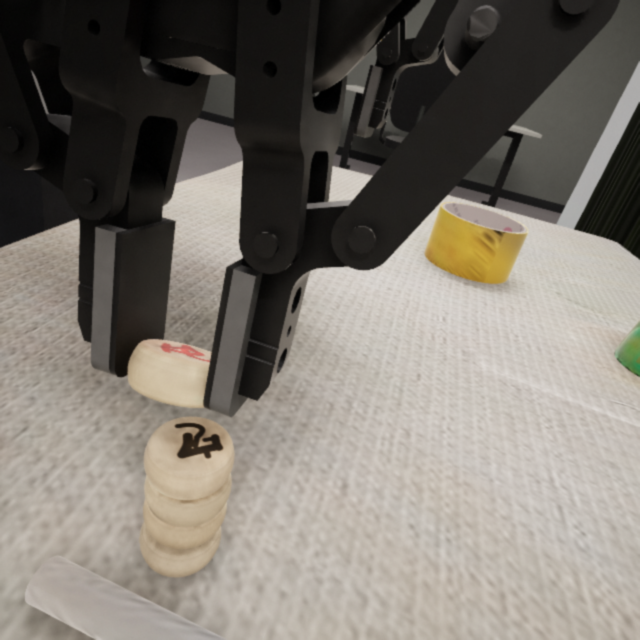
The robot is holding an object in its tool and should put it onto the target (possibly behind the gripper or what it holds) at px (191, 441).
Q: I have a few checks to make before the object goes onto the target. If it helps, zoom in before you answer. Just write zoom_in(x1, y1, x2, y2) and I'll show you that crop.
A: zoom_in(40, 340, 270, 570)
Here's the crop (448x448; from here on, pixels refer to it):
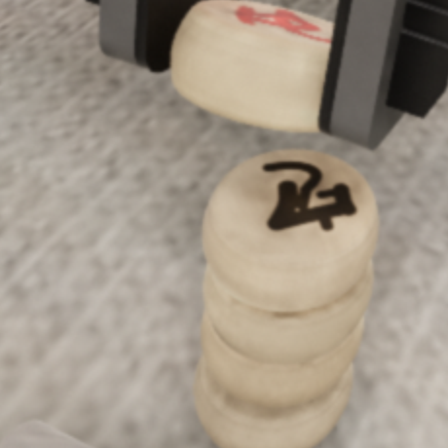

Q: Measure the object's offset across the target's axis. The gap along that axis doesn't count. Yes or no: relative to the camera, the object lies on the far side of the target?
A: No

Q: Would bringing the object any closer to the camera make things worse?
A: Yes

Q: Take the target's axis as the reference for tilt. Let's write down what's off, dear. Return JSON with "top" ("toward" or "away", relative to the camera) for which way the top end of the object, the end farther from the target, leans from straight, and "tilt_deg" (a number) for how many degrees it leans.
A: {"top": "away", "tilt_deg": 23}

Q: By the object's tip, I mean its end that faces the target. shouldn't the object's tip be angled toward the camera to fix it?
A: no

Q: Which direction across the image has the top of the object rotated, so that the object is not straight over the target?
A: Right

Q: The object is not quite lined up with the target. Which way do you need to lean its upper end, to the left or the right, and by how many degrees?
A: To the left, 10°

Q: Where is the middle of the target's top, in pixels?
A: x=296, y=198

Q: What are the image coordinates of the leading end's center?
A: x=261, y=103

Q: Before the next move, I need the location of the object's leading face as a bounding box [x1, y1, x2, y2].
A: [168, 72, 348, 137]

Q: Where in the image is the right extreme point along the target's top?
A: x=377, y=201

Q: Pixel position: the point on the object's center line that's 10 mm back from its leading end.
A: x=282, y=31

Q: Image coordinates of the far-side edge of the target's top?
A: x=300, y=144

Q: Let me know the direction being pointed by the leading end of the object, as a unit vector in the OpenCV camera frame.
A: [-0.29, 0.96, 0.06]

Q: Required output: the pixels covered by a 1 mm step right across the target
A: 7.0

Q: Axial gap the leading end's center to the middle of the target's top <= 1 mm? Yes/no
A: No

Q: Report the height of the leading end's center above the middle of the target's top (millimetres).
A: 19.3 mm

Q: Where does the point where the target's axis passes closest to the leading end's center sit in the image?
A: x=308, y=94

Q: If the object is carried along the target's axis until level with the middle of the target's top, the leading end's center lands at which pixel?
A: x=251, y=209
